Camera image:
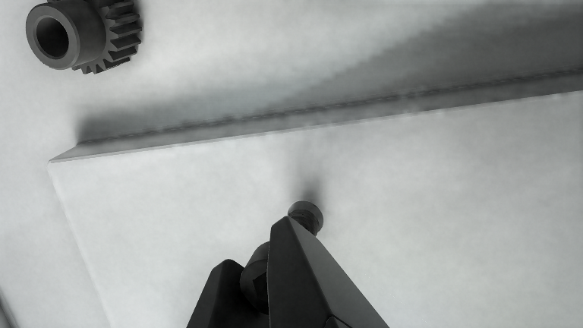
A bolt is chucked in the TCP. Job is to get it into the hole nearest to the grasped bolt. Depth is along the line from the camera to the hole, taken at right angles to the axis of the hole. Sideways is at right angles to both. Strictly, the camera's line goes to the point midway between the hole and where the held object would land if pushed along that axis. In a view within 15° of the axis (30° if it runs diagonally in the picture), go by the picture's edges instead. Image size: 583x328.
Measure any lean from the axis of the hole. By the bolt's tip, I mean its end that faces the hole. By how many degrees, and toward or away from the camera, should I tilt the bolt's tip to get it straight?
6 degrees, toward the camera.
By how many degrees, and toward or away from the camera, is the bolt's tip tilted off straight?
6 degrees, away from the camera.
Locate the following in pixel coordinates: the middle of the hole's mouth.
[305, 218]
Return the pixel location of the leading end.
[302, 224]
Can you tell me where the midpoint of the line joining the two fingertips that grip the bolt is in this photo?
[265, 256]
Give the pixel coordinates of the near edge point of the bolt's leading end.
[311, 211]
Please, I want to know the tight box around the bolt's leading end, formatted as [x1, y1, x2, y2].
[285, 208, 319, 239]
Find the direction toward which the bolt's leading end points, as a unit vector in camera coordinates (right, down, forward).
[0.22, -0.33, 0.92]
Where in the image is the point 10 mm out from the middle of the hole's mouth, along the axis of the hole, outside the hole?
[291, 238]
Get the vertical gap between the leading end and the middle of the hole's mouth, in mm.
3
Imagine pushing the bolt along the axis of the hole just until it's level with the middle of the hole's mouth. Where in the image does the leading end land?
[306, 218]
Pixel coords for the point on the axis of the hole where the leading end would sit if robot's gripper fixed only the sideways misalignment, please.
[301, 223]
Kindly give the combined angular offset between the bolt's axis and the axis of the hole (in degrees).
8
